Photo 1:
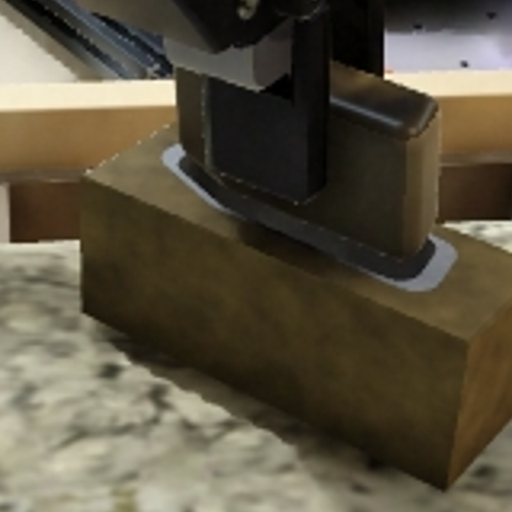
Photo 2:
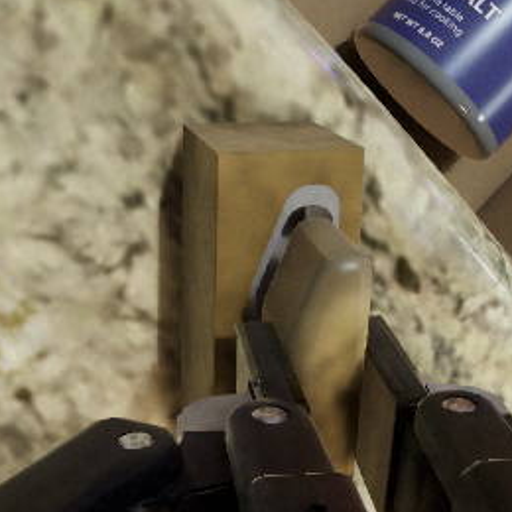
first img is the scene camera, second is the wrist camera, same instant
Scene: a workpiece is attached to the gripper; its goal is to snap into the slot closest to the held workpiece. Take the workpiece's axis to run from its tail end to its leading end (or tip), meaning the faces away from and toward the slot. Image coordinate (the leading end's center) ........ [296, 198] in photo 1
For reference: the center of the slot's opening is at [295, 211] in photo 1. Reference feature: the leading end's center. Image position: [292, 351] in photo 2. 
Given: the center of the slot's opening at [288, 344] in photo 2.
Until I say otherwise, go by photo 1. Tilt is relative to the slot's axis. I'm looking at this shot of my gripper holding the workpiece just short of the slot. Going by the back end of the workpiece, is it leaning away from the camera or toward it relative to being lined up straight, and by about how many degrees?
Toward the camera, 6°

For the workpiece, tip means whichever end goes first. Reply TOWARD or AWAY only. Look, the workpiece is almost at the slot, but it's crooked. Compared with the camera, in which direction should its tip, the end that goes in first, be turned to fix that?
TOWARD

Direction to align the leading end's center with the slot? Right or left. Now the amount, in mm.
0 mm
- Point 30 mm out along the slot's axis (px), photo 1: [306, 62]
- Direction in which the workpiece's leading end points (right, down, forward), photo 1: [0.04, 0.79, 0.61]
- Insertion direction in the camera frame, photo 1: [-0.05, 0.84, 0.53]
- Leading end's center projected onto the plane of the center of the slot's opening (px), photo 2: [287, 345]
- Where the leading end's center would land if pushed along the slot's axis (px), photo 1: [295, 212]
